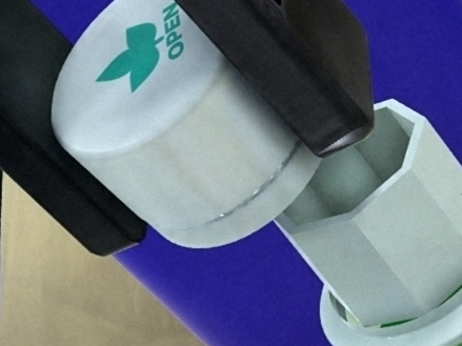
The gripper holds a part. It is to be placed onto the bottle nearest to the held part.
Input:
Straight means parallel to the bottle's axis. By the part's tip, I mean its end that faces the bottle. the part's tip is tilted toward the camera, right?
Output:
no

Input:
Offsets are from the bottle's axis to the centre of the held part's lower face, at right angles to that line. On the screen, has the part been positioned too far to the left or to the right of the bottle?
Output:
It has been positioned too far to the left.

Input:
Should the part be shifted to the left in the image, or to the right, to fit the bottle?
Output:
It should be shifted to the right.
